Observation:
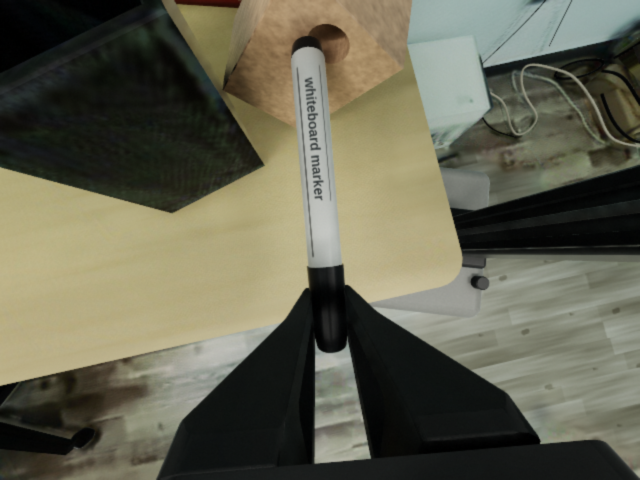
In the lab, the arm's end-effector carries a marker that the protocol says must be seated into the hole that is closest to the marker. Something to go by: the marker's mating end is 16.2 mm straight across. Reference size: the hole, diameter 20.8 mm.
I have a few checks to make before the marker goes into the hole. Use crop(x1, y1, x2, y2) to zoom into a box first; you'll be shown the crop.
crop(180, 0, 400, 220)
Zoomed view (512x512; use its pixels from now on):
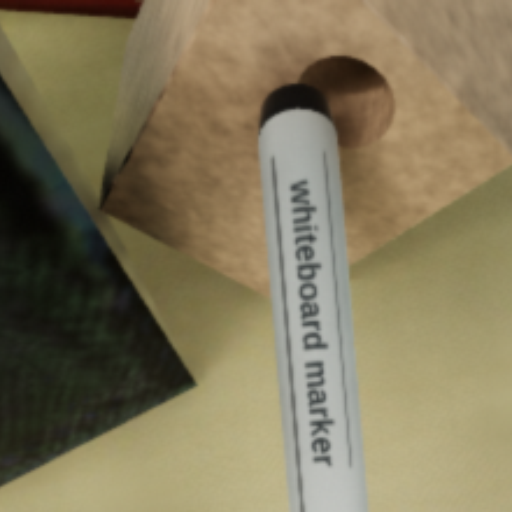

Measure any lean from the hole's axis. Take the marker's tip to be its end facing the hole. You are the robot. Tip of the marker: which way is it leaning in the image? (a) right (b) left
b

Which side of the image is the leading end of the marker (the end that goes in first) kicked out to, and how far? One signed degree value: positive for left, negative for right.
13°

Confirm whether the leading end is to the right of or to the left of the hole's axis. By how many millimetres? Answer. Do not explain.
10 mm left

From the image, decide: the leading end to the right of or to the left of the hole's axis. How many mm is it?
10 mm left

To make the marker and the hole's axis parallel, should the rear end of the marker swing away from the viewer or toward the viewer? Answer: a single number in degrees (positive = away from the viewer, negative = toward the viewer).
-1

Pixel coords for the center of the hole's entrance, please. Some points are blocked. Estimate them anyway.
[344, 106]

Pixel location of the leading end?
[295, 110]

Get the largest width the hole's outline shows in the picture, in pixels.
104

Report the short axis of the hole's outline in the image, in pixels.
90

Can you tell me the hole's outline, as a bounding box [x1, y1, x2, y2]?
[294, 55, 394, 148]

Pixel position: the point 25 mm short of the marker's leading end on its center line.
[305, 232]

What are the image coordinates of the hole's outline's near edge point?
[354, 57]

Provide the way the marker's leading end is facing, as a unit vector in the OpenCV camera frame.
[-0.08, -1.00, 0.00]

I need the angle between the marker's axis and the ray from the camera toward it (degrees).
50

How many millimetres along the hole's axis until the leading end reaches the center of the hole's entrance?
3 mm

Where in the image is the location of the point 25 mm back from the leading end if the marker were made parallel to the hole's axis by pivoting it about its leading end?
[277, 226]

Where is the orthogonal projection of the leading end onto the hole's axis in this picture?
[342, 119]

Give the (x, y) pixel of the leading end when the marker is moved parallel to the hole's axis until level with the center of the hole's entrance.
[297, 96]

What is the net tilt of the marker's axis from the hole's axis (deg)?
13
